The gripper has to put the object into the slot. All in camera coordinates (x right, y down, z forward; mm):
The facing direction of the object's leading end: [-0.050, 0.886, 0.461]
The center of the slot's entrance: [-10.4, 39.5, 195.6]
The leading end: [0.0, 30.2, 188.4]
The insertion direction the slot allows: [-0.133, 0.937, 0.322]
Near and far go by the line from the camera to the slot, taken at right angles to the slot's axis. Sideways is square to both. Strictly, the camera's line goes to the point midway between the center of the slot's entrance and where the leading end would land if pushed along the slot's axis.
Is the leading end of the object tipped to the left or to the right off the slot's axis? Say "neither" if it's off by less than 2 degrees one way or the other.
Right
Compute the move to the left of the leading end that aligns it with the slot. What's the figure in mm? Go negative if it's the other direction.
9.0
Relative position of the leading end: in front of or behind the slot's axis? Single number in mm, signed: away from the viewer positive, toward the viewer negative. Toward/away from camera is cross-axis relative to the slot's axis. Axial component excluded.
-3.4
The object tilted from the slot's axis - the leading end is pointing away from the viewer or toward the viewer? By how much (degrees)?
Away, 9 degrees
